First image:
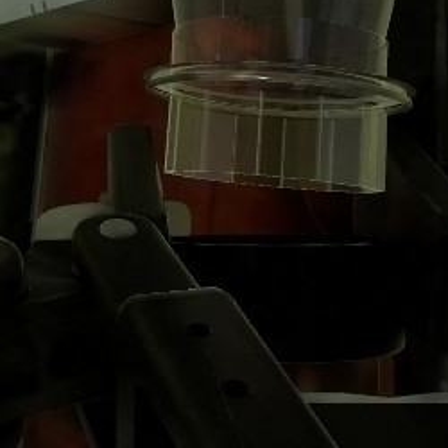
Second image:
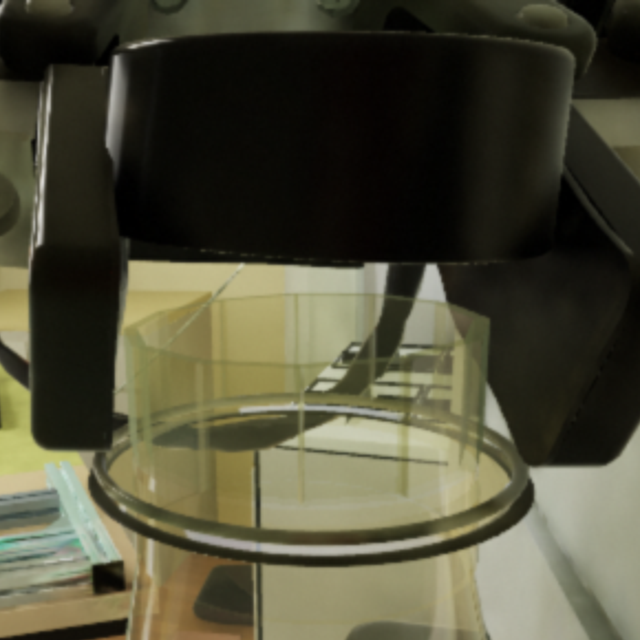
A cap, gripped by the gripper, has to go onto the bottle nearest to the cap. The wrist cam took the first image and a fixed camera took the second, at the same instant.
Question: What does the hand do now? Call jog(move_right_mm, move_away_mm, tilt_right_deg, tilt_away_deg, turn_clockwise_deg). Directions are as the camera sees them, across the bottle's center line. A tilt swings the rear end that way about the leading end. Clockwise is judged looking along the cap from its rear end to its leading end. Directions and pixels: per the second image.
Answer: jog(-1.2, 1.5, -6, 0, 0)
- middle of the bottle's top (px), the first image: (269, 181)
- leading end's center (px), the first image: (269, 238)
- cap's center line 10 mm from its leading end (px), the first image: (272, 302)
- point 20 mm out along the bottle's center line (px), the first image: (262, 310)
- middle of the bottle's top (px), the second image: (296, 323)
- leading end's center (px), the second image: (309, 233)
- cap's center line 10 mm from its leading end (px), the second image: (321, 123)
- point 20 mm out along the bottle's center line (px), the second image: (295, 112)
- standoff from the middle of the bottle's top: 9 mm
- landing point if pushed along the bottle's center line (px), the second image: (309, 326)
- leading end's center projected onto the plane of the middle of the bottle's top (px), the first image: (272, 182)
